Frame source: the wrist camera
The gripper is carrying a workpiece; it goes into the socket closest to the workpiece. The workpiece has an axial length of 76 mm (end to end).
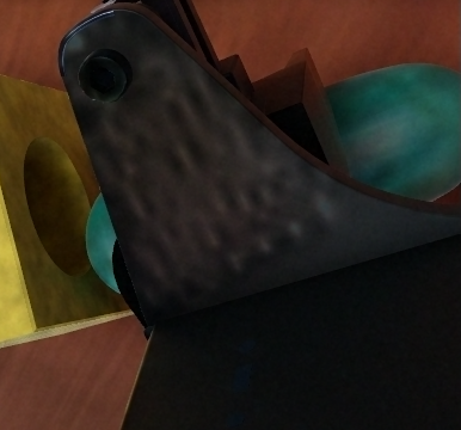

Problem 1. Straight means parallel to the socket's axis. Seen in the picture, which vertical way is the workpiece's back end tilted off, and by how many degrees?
Up, 4°
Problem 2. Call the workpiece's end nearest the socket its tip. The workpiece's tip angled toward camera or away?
toward
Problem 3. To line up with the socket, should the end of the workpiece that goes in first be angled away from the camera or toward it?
away
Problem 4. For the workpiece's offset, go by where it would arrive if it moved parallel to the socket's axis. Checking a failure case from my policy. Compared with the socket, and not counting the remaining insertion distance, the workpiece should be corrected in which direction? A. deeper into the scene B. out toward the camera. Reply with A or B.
B
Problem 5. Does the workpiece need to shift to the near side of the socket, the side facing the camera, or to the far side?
near
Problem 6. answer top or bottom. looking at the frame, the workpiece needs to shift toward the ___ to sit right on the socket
top
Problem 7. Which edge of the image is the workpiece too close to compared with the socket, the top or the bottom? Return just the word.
bottom
